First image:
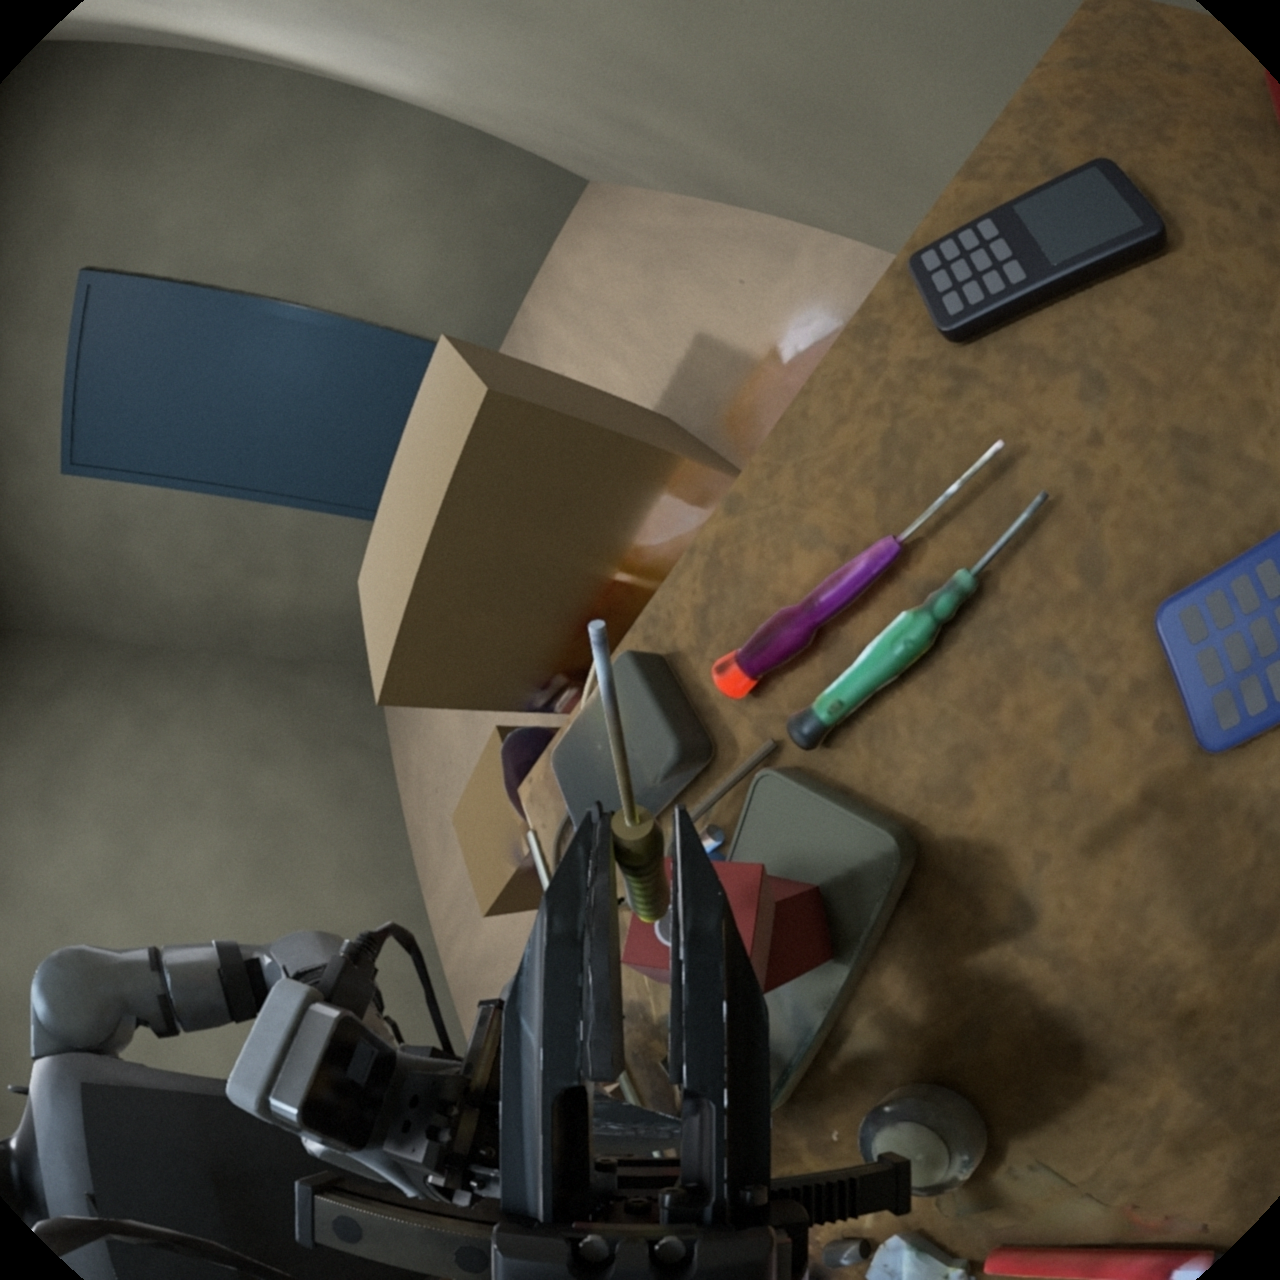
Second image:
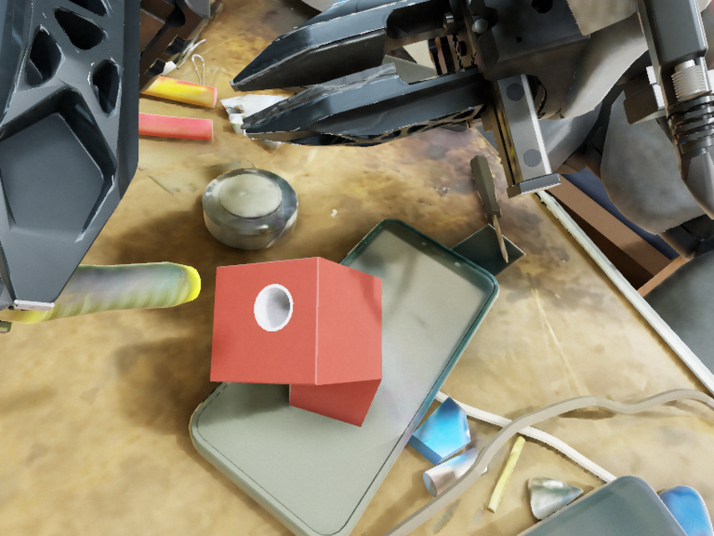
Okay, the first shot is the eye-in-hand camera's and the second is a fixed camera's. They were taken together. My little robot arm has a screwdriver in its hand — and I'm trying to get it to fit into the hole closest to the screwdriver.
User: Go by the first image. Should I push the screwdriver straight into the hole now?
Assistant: Not yet. Swing the screwdriver's tail end 10 deg to the left and 8 deg toward the bottom of the picture, pivoting on its leading end. Move the screwdriver 0.7 mm to the left and 3.1 mm toward the top of the picture. Then push it straight in.
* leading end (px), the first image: (652, 907)
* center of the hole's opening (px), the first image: (677, 924)
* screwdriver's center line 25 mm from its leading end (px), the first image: (641, 860)
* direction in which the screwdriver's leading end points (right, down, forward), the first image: [0.11, 0.77, 0.63]
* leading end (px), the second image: (189, 283)
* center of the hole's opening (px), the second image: (273, 307)
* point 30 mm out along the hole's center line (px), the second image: (197, 296)
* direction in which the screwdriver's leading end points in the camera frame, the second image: [0.56, -0.02, 0.83]
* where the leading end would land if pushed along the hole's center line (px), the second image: (269, 297)
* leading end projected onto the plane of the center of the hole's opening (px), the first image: (680, 934)
